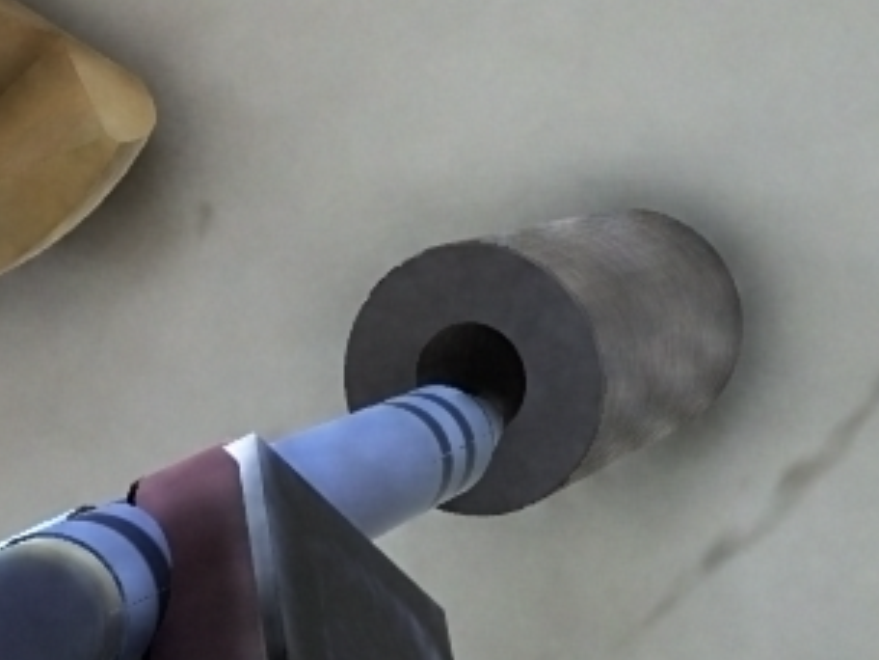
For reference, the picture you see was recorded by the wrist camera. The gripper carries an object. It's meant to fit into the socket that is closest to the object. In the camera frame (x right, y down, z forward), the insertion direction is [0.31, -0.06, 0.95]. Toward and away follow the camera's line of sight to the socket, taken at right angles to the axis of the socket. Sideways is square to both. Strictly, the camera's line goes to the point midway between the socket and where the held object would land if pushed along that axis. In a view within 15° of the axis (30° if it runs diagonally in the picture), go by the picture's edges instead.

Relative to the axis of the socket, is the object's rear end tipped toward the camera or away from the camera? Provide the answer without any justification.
toward
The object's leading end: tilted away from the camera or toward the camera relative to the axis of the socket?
away
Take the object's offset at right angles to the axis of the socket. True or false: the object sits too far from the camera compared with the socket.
False
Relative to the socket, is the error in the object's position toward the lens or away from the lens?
Toward the lens
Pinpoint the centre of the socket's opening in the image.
(470, 380)
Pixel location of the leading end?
(482, 422)
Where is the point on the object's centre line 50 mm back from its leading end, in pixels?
(264, 520)
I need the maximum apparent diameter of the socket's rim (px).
117 px
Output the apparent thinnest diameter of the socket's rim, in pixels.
109 px
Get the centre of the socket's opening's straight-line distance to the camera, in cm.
21.7 cm
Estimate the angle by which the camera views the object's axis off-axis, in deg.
16°
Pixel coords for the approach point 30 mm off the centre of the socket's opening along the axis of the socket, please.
(327, 431)
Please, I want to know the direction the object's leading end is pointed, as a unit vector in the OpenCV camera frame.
[0.24, -0.04, 0.97]
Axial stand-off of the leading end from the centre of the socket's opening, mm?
7.1 mm
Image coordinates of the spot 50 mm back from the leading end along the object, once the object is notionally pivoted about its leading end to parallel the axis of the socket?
(207, 533)
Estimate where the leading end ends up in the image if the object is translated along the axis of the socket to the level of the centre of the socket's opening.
(511, 410)
